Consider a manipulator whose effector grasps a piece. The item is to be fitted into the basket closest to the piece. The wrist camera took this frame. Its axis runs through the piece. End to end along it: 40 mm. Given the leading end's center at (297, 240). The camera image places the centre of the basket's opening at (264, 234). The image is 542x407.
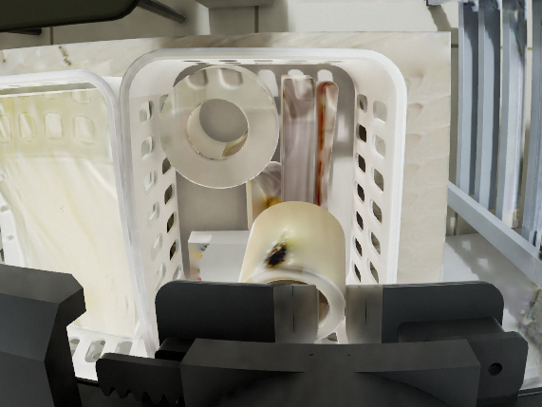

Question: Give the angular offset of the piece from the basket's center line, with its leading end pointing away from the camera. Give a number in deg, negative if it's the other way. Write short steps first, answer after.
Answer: Leading end at (297, 240)
20 mm back along its center line: (293, 272)
If it were straight, that would be at (301, 261)
The difference has a component of 11.1 px away from the camera
At about 2.31 px/mm, that's 11.1 / 2.31 = 4.8 mm
Its back end leans asin(4.8 / 20) = 14° that way, so its leading end points toward the camera
Final answer: -14
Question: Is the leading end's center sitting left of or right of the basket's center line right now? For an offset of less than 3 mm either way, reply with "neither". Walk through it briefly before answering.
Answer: Leading end at (297, 240), basket at (264, 234)
Gap along the axis ≈ 10.8 mm
Pushed straight in, it lands at (295, 231)
Its miss has a component of 31.5 px right
Scale that way ≈ 2.28 px/mm
Offset = 31.5 / 2.28 = 13.8 mm
Final answer: right
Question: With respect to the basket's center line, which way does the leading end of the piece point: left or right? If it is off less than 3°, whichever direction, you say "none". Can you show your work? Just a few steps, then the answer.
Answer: Leading end at (297, 240)
20 mm back along its center line: (293, 272)
If it were straight, that would be at (301, 261)
The difference has a component of 8.0 px left
At about 2.61 px/mm, that's 8.0 / 2.61 = 3.1 mm
Its back end leans asin(3.1 / 20) = 9° that way, so its leading end points right
Final answer: right
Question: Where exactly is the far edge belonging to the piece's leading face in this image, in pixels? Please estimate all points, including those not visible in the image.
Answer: (301, 275)
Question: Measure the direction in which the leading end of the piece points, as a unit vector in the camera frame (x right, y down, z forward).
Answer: [0.02, -0.41, 0.91]
